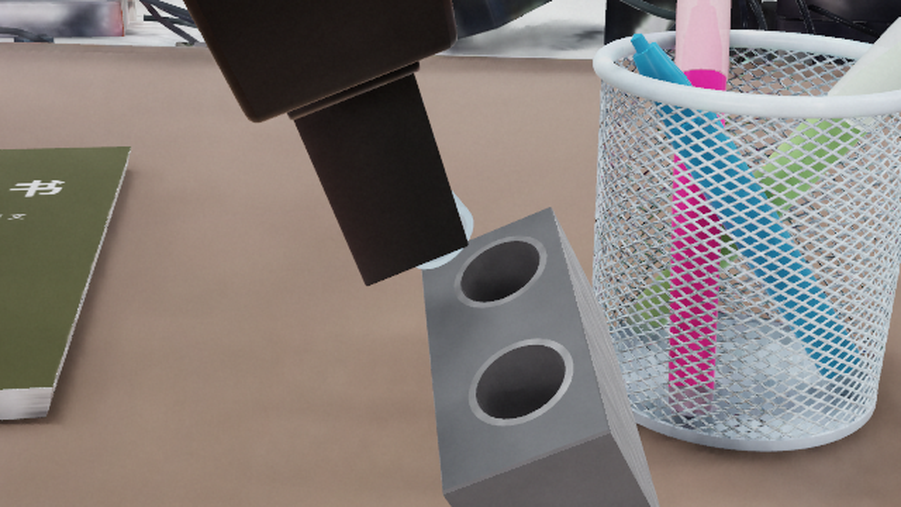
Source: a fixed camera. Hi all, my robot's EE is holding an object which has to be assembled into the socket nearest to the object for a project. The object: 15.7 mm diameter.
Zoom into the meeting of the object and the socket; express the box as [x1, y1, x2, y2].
[330, 100, 570, 340]
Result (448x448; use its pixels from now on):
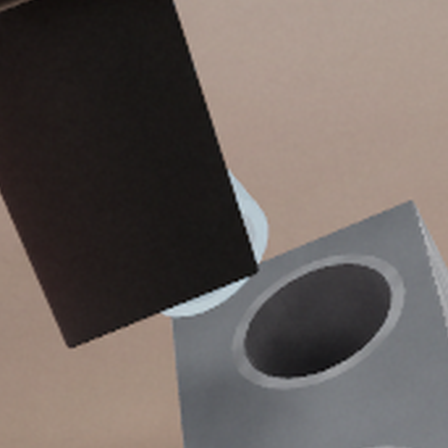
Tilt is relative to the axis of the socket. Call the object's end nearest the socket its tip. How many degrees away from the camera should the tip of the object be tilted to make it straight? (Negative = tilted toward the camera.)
-5.3°
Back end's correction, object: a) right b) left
a
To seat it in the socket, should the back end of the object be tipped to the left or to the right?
right
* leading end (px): (205, 256)
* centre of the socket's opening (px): (317, 319)
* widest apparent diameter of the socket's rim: 160 px
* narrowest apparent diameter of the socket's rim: 96 px
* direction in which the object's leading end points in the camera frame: [0.52, 0.58, 0.63]
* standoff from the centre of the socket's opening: 13.7 mm
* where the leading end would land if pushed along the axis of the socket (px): (257, 346)
